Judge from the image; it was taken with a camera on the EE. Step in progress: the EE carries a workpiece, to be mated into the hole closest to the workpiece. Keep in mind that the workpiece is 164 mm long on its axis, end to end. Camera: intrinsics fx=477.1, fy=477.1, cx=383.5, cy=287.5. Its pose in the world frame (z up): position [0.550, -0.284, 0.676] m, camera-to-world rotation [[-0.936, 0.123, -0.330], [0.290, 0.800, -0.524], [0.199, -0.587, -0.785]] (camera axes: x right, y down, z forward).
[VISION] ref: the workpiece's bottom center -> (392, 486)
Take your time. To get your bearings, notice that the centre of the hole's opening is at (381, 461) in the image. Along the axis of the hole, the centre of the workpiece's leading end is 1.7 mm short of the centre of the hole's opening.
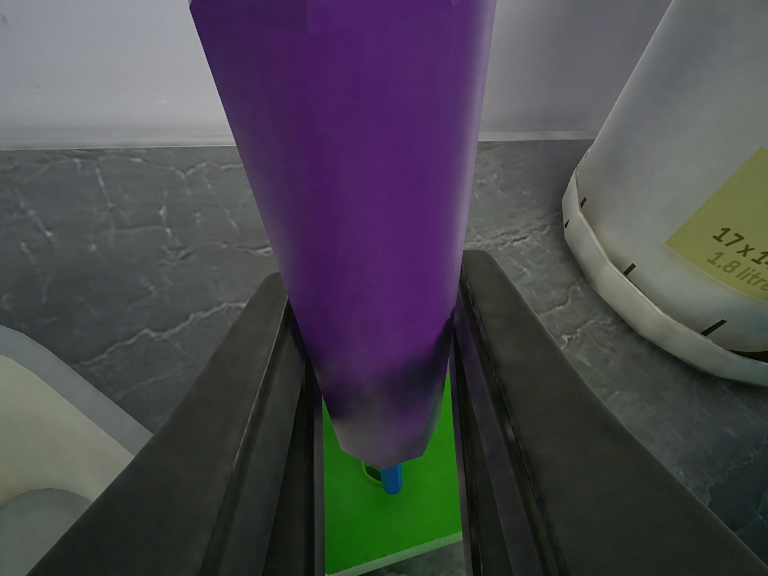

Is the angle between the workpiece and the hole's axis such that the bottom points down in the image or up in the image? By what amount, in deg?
0°

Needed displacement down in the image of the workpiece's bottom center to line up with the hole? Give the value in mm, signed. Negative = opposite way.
-6.6

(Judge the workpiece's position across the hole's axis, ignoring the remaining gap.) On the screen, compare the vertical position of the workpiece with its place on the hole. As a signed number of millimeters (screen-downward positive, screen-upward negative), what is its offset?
+6.6 mm

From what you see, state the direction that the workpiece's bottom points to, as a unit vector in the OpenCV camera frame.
[0.04, 0.60, 0.80]

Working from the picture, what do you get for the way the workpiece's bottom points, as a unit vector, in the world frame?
[-0.23, 0.08, -0.97]

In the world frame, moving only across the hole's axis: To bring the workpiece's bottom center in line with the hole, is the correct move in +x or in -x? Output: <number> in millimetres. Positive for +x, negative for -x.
+0.5

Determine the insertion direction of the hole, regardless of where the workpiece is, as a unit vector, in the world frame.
[0.00, 0.00, -1.00]

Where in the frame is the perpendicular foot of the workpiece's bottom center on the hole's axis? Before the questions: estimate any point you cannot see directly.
(382, 460)

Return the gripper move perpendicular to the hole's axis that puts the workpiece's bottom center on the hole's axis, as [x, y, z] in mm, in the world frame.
[0.5, -7.1, 0.0]

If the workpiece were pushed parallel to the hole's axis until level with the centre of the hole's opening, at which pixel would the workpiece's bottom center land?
(391, 488)

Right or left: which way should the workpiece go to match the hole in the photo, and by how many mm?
Left, 2.6 mm

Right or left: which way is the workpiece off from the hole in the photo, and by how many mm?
Right, 2.6 mm

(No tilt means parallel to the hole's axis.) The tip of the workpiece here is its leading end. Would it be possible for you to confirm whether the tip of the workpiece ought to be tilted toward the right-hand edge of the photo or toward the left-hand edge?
It ought to be tilted toward the left-hand edge.

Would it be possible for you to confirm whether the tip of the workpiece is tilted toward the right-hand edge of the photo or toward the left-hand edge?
It is tilted toward the right-hand edge.

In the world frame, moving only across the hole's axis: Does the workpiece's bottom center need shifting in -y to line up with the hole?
yes

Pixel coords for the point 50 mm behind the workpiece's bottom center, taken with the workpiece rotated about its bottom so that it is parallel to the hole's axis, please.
(453, 412)

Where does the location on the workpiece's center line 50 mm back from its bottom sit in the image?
(384, 409)
